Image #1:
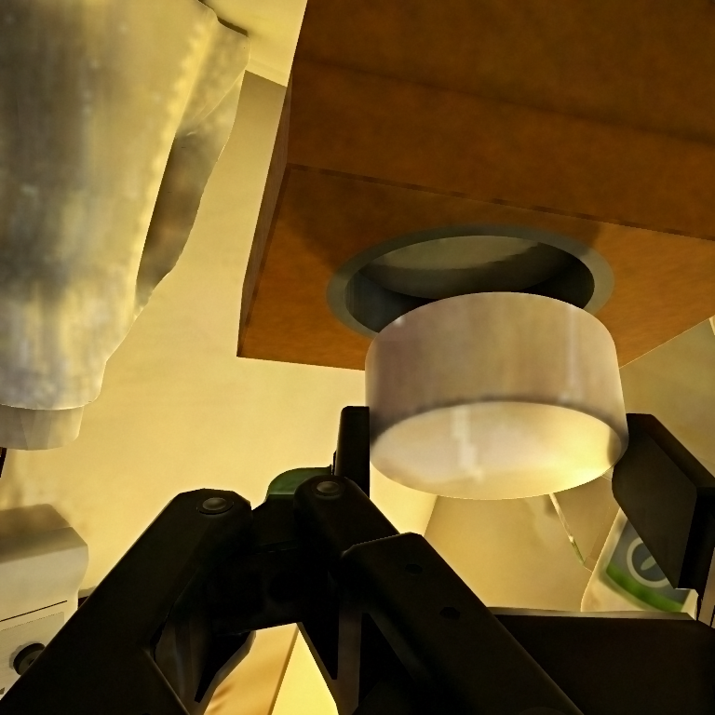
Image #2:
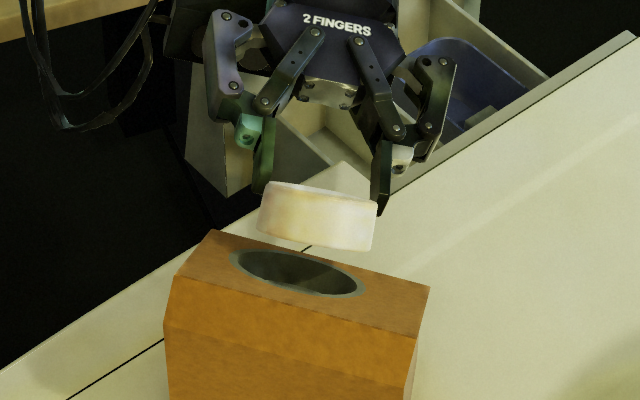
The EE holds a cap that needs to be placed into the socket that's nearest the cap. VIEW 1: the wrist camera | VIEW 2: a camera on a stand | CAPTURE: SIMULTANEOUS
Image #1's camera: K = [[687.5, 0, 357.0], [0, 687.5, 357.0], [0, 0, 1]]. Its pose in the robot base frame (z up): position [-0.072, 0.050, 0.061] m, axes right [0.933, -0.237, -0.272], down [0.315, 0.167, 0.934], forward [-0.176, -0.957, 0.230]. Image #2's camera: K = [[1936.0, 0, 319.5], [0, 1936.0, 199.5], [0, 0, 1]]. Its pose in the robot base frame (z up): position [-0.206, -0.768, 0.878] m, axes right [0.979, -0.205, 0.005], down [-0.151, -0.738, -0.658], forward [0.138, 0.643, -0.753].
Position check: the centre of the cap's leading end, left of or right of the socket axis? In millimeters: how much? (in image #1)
4.5 mm right
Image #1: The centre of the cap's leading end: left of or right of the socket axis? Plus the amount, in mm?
4.5 mm right
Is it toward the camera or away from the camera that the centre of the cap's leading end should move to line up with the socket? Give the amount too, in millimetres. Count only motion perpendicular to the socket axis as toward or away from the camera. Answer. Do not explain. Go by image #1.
1.2 mm away
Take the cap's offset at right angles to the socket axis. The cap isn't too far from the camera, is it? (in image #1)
No, it isn't.
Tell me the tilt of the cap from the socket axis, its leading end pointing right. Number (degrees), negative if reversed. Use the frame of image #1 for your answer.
-1
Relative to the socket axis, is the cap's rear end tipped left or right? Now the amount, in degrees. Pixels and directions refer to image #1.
1 degree right
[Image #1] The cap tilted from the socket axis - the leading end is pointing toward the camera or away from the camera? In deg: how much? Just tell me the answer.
10 degrees away
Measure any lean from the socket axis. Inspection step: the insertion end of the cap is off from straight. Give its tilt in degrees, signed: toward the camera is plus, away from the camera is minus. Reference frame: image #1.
-10°
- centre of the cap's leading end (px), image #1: (486, 360)
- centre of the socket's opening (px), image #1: (466, 300)
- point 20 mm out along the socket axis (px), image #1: (469, 370)
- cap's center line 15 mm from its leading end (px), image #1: (490, 413)
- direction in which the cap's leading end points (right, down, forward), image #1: [0.03, -0.86, 0.51]
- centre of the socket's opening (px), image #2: (297, 272)
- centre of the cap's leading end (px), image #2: (312, 240)
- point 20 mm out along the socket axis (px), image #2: (306, 237)
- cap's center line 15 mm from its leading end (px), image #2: (317, 213)
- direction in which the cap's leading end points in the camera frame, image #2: [-0.19, 0.98, 0.06]
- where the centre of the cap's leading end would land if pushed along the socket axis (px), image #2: (304, 273)
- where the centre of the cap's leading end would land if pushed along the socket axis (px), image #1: (483, 297)
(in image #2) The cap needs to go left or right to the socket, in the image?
Left
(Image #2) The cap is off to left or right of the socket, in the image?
Right
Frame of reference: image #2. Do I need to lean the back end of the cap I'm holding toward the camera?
Yes.
